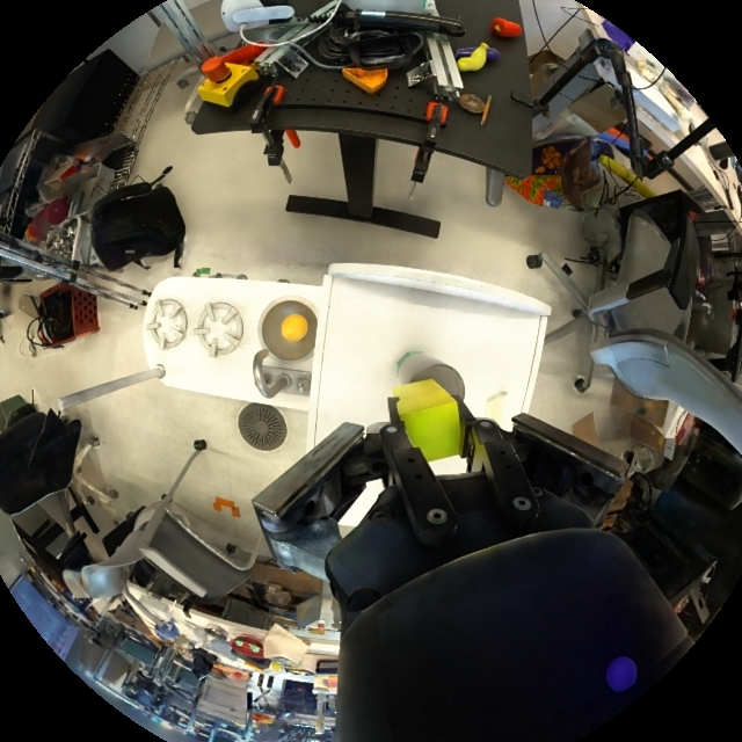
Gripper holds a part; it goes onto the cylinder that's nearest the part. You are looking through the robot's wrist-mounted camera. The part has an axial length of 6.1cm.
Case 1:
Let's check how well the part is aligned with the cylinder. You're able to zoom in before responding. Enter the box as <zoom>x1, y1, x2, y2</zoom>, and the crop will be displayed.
<zoom>310, 310, 470, 470</zoom>
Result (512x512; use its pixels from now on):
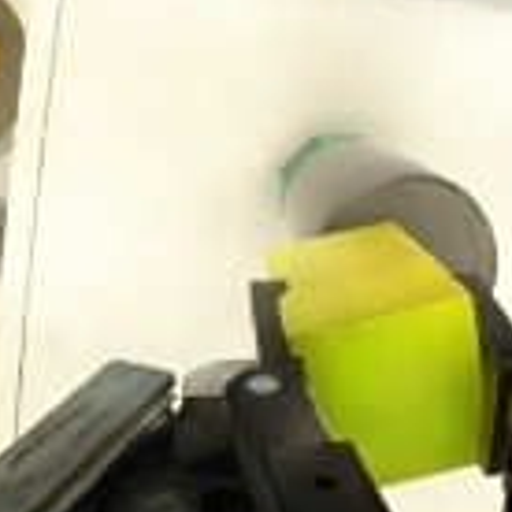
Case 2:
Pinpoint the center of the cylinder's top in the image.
(409, 272)
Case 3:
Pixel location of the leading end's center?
(340, 299)
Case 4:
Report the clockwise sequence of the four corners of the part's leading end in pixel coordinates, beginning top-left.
(261, 248), (393, 219), (415, 347), (287, 376)
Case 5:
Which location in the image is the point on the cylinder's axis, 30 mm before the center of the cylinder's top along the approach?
(445, 315)
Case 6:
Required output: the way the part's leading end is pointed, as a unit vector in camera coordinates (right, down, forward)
[0.00, -0.16, 0.99]
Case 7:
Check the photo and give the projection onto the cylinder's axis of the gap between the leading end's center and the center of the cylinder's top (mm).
3.5 mm
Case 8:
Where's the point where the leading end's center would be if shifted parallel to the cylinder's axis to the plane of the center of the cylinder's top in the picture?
(337, 294)
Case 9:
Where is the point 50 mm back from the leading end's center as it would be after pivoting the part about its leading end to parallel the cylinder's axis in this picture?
(389, 389)
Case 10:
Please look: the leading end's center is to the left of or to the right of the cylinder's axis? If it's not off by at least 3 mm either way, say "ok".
left
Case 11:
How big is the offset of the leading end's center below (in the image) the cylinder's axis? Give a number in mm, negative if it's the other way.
4.8
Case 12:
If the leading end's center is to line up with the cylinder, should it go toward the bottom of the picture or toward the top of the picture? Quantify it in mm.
up, 4.8 mm
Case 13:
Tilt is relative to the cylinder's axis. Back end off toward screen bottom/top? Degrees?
Toward screen top, 2°
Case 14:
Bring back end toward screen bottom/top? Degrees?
Toward screen bottom, 2°
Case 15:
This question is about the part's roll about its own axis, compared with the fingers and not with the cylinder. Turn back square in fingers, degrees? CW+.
+11°
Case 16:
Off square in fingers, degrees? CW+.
-11°
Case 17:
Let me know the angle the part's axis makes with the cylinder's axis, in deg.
2°
